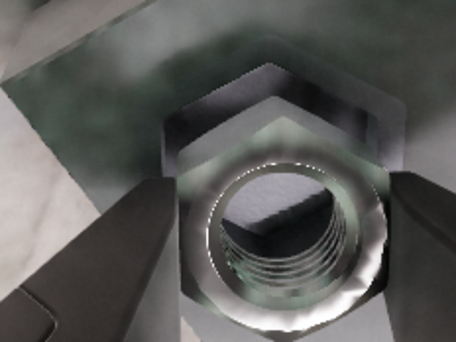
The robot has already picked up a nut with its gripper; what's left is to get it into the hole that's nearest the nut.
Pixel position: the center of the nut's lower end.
(273,199)

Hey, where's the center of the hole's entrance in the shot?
(268,172)

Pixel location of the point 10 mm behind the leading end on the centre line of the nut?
(282,229)

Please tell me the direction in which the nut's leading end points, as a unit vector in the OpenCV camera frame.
[0.00, -0.18, 0.98]

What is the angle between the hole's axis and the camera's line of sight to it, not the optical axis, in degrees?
33

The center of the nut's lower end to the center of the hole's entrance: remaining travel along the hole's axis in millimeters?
5.7 mm

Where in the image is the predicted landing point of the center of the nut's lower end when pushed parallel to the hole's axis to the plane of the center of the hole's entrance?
(270,173)

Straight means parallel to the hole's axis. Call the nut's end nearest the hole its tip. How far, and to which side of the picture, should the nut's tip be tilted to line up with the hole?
3° to the right

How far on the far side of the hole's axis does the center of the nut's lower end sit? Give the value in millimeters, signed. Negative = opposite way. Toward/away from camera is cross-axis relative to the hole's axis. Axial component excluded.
+0.2

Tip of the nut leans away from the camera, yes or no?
Yes

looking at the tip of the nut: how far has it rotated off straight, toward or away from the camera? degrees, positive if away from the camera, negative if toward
+15°
